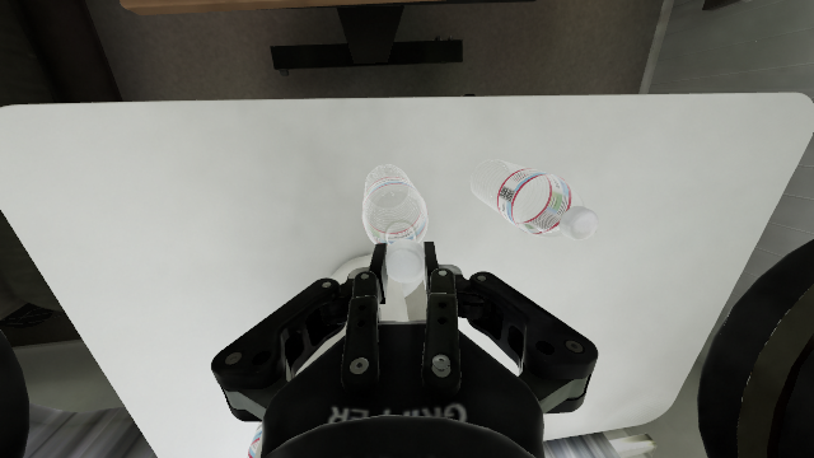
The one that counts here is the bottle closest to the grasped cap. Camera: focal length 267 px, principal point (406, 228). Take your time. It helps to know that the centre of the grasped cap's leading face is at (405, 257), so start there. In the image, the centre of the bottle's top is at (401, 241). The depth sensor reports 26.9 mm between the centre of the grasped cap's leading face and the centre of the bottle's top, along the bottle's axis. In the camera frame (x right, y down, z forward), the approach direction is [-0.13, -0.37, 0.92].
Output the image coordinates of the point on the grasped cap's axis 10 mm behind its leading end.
(405, 265)
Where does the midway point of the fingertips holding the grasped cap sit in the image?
(405, 255)
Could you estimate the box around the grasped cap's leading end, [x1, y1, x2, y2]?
[384, 238, 426, 274]
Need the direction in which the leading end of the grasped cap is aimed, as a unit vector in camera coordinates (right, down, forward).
[0.00, -0.42, 0.91]
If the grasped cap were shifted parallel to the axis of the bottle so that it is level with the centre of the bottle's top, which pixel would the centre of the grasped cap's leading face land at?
(401, 241)
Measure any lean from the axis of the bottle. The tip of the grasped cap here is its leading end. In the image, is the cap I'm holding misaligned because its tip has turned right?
Yes
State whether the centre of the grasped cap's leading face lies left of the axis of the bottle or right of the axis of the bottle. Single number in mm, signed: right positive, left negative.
-0.5
